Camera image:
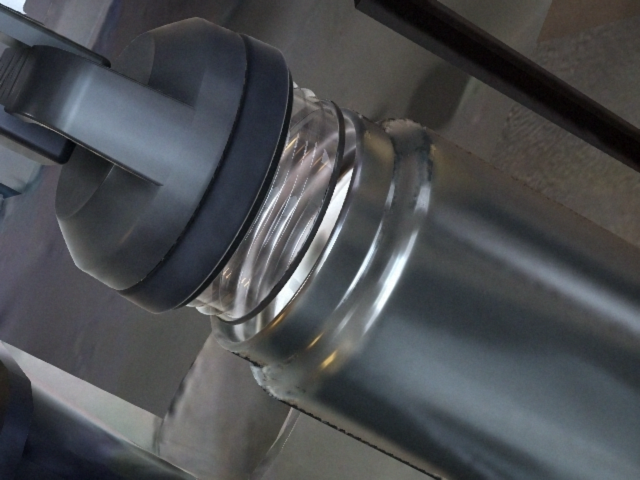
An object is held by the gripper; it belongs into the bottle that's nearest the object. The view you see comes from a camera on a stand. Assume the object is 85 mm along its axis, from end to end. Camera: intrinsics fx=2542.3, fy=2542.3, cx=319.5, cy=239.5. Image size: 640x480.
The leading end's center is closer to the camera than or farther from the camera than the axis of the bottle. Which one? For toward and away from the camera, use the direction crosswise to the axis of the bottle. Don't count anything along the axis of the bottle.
farther
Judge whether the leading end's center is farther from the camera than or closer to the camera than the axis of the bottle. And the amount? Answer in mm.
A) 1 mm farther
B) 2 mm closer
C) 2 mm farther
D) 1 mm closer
C
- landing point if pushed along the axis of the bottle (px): (286, 216)
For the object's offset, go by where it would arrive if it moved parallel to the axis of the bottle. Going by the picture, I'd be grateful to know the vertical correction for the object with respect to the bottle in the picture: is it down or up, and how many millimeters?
Down, 3 mm
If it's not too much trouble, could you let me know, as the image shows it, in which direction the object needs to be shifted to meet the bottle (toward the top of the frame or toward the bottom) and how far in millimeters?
Toward the bottom of the frame, 3 mm
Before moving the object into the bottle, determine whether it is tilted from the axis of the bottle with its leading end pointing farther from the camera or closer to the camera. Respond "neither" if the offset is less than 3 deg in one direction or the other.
neither
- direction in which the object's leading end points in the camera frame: [0.84, 0.42, 0.34]
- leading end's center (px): (281, 214)
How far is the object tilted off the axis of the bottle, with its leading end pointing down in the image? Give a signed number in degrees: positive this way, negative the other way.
-1
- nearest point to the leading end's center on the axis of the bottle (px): (278, 224)
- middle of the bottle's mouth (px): (283, 226)
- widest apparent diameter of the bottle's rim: 252 px
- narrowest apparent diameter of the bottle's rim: 89 px
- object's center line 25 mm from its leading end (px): (203, 175)
